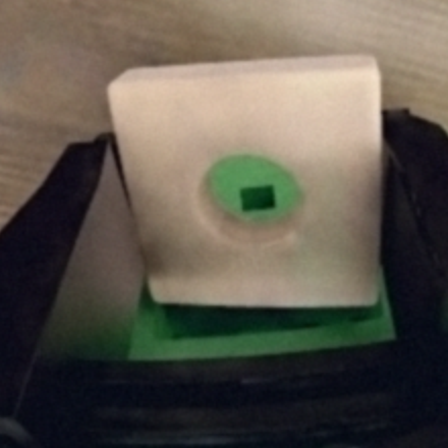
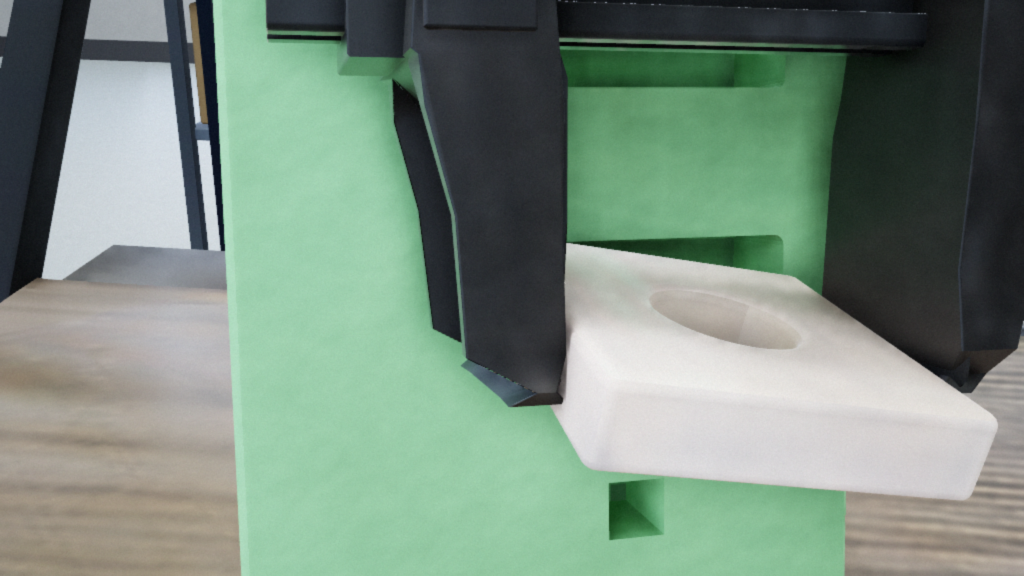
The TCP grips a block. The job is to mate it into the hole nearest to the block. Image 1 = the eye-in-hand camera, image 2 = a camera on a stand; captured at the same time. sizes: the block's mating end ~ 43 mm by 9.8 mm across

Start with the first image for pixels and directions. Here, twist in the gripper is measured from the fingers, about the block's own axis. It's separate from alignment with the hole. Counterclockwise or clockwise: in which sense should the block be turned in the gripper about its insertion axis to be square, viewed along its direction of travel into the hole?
Counterclockwise

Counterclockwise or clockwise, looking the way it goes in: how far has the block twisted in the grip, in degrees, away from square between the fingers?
clockwise, 10 degrees

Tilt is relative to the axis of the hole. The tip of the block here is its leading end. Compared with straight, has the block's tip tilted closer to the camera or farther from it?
Closer to the camera.

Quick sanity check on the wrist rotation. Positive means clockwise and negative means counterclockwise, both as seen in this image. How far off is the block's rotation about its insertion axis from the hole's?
10°
